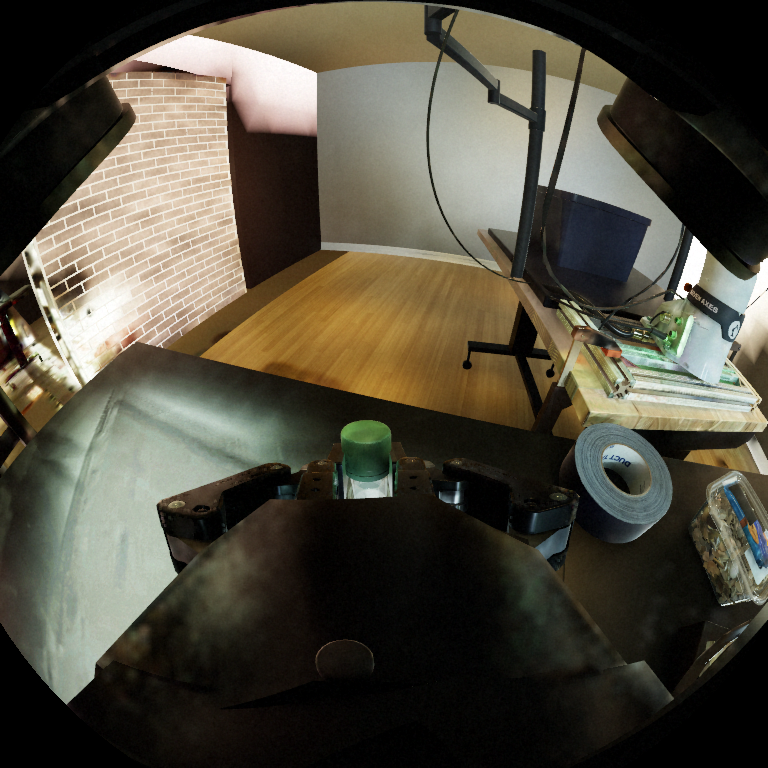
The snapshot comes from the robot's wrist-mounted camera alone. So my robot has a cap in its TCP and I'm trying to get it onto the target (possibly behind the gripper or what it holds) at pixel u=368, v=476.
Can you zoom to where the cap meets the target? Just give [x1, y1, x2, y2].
[310, 390, 420, 500]
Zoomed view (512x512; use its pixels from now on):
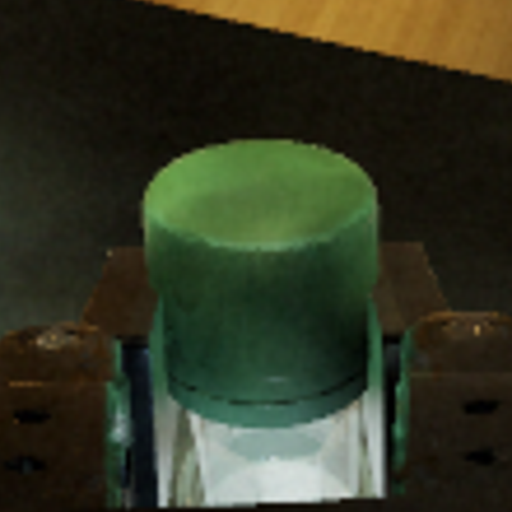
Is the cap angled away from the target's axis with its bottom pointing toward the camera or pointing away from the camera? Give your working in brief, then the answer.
If it were straight, the cap would be seen about 35° from end-on
It's seen about 54° from end-on
Its top leans 54 - 35 = 19° away from the camera, so its bottom points toward the camera
Final answer: toward
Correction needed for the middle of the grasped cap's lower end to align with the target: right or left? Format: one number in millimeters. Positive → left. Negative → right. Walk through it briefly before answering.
Bottom at (267, 363), target at (270, 401)
Gap along the axis ≈ 5.5 mm
Pushed straight on, it lands at (269, 390)
Its miss has a component of 1.0 px left
Scale that way ≈ 8.62 px/mm
Offset = 1.0 / 8.62 = 0.1 mm
Final answer: -0.1
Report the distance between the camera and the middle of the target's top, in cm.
17.0 cm
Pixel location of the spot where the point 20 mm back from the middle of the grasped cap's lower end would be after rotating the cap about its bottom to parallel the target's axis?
(261, 252)
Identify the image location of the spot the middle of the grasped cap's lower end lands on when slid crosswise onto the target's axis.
(269, 374)
